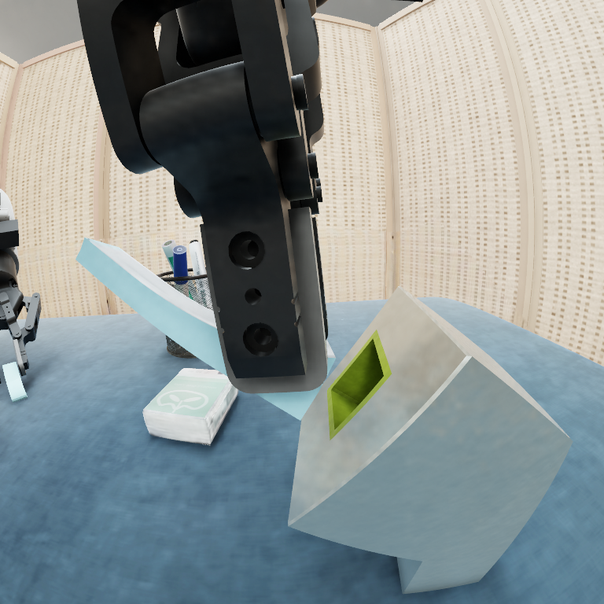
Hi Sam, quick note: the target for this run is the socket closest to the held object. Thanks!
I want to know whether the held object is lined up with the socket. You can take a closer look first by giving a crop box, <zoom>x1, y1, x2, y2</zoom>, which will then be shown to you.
<zoom>60, 200, 430, 570</zoom>
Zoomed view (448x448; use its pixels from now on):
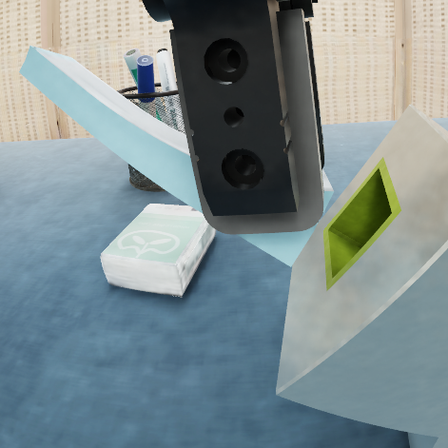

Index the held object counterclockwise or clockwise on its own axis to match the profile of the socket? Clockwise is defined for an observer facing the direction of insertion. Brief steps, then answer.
Across its leading end, its midline runs from [287, 252] to [332, 185]
Matched to the socket, that would run from [288, 247] to [333, 188]
So it's rolled about 14° counterclockwise
Answer: clockwise

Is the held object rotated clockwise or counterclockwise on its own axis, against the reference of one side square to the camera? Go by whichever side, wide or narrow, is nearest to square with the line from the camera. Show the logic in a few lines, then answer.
Across its leading end, its midline runs from [287, 252] to [332, 185]
Square to the camera, that would run from [288, 255] to [330, 184]
So it's rolled about 14° clockwise
Answer: clockwise

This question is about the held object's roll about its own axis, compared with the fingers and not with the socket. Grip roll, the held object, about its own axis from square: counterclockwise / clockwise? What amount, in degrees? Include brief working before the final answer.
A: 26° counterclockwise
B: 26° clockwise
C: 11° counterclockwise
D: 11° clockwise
Across its leading end, its midline runs from [287, 252] to [332, 185]
Square in the fingers, that would run from [288, 248] to [333, 187]
So it's rolled about 11° counterclockwise
Answer: C

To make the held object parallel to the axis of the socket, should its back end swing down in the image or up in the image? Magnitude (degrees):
up, 1°

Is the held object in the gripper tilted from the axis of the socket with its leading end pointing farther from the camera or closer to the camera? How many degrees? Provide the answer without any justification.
closer, 1°

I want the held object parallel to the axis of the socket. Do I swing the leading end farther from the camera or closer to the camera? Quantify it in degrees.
farther, 1°

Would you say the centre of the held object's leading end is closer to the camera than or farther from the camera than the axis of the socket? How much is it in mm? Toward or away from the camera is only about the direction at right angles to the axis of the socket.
closer, 4.7 mm

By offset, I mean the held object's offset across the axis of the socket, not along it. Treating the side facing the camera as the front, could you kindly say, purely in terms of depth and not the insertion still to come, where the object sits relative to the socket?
In front of it

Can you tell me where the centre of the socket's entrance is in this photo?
[355, 222]

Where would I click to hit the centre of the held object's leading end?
[309, 219]

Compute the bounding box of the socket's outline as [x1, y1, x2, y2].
[328, 167, 394, 282]

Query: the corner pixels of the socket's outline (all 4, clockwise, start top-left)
[378, 167], [394, 210], [328, 282], [328, 229]

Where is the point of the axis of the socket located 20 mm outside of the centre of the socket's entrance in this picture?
[287, 181]

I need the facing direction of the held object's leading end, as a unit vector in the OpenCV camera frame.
[0.85, 0.52, 0.07]

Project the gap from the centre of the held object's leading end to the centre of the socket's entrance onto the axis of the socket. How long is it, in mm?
11.8 mm

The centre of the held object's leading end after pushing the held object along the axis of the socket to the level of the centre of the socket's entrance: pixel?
[351, 243]

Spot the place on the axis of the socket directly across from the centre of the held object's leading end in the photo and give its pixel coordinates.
[316, 198]
